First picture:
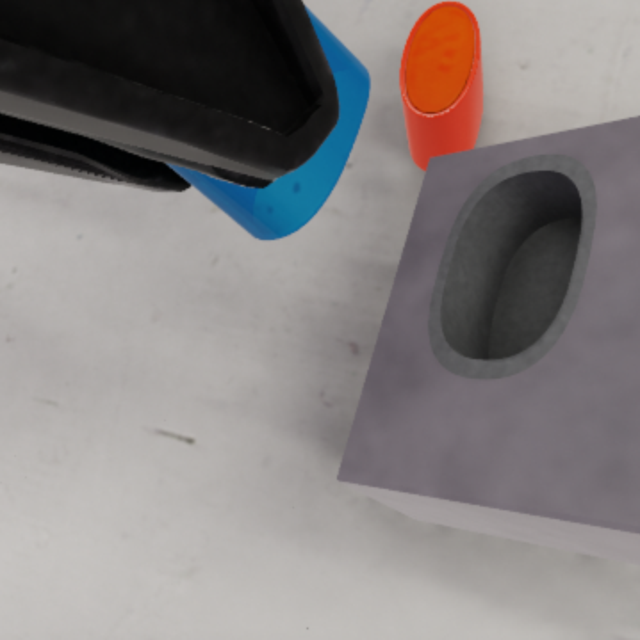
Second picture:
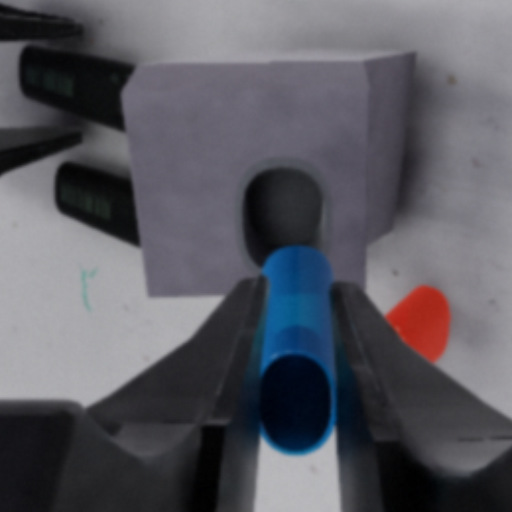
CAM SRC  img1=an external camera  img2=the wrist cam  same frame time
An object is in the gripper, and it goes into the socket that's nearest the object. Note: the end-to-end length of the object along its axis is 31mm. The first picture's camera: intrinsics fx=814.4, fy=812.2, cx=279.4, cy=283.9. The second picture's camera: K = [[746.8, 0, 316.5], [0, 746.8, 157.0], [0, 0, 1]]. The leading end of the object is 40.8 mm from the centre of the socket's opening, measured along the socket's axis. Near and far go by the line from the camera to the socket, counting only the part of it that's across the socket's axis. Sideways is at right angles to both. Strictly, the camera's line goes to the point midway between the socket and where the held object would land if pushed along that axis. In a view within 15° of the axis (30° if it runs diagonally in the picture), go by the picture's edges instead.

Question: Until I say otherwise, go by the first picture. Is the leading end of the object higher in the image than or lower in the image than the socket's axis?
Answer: Lower
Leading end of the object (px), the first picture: (308, 149)
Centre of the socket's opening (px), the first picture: (508, 261)
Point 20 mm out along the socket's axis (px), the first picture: (436, 194)
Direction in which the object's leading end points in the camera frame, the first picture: [0.65, 0.49, 0.59]
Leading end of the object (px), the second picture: (297, 297)
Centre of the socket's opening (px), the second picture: (283, 222)
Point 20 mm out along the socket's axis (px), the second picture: (282, 264)
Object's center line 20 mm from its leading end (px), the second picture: (296, 363)
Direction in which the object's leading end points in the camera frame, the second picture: [-0.01, -0.47, 0.88]
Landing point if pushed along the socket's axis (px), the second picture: (297, 204)
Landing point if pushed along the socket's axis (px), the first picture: (479, 294)
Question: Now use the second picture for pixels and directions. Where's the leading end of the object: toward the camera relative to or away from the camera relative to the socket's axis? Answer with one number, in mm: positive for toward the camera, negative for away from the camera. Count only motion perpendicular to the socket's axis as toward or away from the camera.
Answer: +5.6
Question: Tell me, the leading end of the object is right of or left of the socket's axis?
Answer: Right
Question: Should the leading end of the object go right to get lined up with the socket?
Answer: No
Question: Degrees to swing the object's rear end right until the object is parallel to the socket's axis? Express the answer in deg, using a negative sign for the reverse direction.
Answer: +1
